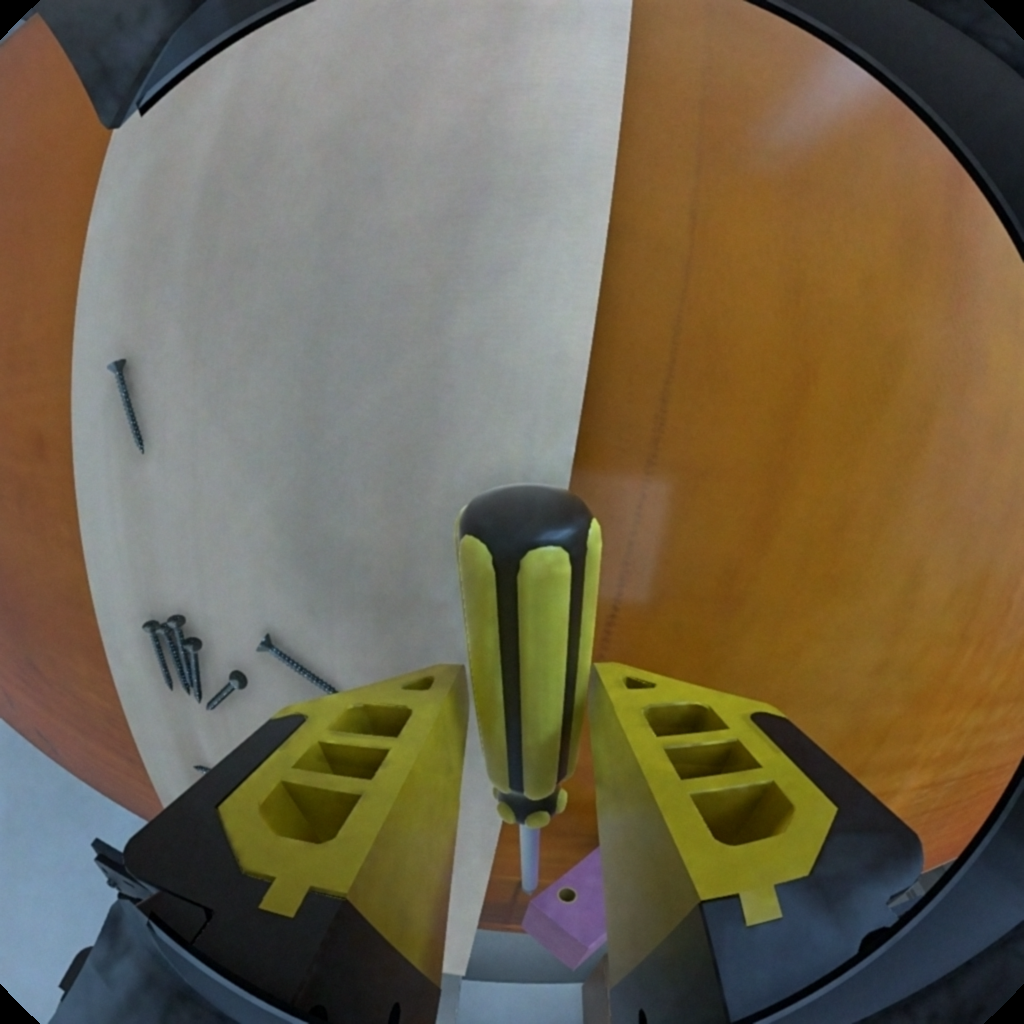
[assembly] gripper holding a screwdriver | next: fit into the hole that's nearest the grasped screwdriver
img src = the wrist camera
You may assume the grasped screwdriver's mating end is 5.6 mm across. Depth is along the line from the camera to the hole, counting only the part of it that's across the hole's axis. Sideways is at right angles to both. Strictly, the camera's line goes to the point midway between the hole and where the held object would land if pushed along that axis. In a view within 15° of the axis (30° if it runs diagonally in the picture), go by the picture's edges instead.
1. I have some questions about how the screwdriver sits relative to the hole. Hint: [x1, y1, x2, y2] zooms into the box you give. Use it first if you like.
[460, 810, 620, 970]
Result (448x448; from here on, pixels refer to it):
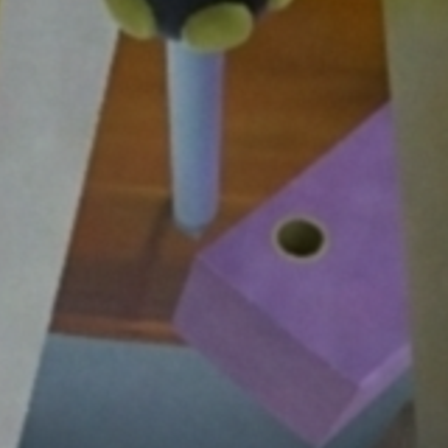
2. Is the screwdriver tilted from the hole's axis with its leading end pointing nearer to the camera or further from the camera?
Further
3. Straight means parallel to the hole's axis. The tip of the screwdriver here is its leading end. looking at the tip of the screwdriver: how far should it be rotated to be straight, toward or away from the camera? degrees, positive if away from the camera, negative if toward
-13°
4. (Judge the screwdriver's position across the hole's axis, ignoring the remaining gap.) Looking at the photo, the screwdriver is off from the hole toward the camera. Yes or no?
Yes
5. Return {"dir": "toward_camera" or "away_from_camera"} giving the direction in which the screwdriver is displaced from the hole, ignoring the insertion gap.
{"dir": "toward_camera"}
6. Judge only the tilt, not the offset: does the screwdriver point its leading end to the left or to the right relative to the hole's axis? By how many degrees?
Right, 4 deg
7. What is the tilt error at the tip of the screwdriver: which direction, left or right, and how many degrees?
Right, 4°
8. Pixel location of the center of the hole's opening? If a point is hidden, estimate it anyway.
[300, 238]
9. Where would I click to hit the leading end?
[195, 234]
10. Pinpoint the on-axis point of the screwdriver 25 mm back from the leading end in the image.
[195, 178]
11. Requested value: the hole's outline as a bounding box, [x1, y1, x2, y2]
[276, 219, 324, 257]
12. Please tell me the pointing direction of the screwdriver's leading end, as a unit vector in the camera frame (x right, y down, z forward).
[0.03, 0.89, 0.45]
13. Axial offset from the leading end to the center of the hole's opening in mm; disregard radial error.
4.5 mm
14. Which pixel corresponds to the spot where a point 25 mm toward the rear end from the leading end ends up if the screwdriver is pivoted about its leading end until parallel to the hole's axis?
[224, 147]
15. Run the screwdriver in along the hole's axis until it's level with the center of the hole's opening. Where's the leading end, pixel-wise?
[190, 248]
